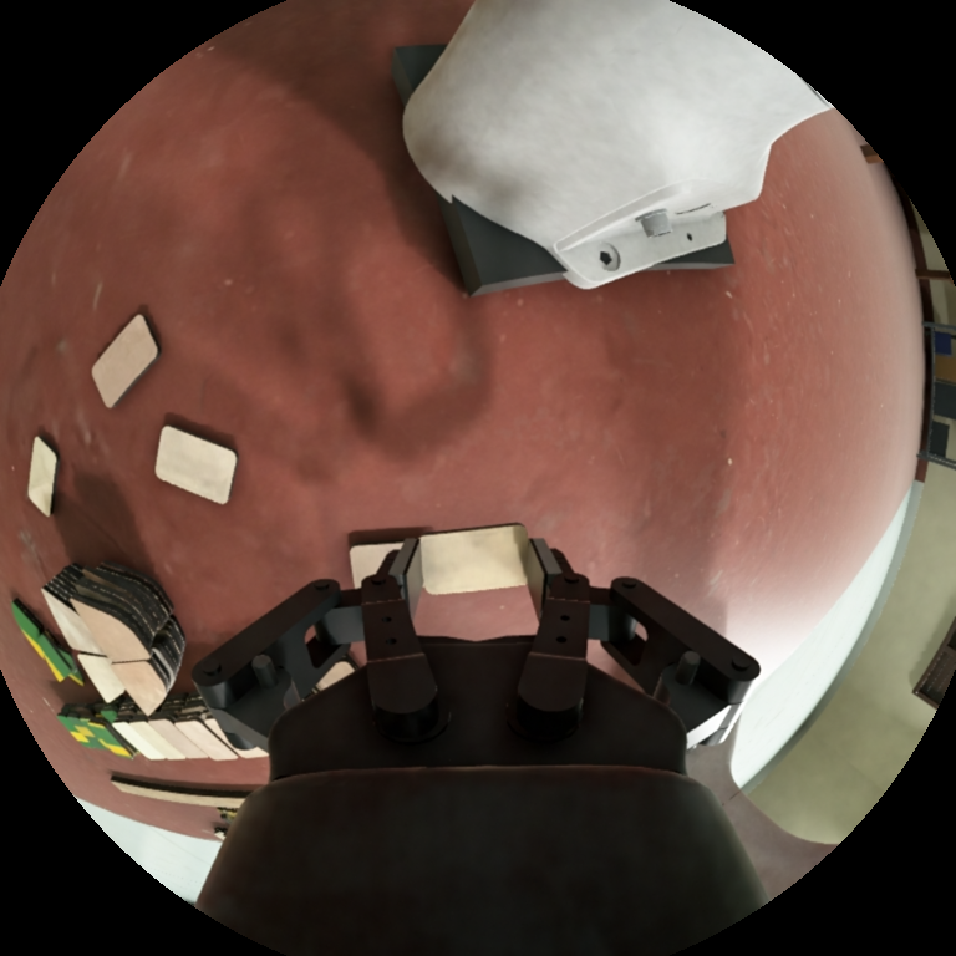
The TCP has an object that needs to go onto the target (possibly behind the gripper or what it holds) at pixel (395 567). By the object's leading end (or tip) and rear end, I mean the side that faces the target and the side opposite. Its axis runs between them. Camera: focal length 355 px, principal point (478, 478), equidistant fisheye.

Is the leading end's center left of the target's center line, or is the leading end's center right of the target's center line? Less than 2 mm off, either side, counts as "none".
Right
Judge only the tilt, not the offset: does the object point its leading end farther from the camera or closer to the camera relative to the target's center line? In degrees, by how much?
Farther, 9°
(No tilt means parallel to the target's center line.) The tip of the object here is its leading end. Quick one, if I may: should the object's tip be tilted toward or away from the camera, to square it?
Toward
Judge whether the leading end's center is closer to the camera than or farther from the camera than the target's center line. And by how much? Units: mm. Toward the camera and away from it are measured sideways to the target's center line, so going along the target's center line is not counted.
Closer, 10 mm
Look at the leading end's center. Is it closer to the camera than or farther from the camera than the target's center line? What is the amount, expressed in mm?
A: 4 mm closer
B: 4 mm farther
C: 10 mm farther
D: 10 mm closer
D
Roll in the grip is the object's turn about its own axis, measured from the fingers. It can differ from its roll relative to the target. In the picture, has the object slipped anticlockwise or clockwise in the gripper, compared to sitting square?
anticlockwise
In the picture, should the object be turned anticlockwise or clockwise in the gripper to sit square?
clockwise
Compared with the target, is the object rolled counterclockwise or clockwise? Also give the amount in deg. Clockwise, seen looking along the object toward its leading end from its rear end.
Counterclockwise, 7°
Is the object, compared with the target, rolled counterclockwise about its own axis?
Yes
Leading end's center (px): (474, 557)
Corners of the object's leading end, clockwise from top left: (417, 532), (525, 520), (529, 579), (427, 590)
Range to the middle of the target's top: 19.4 cm
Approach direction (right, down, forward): [-0.28, -0.25, 0.93]
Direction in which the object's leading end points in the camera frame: [-0.01, -0.17, 0.99]
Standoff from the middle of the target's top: 34 mm
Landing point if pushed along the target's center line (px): (457, 528)
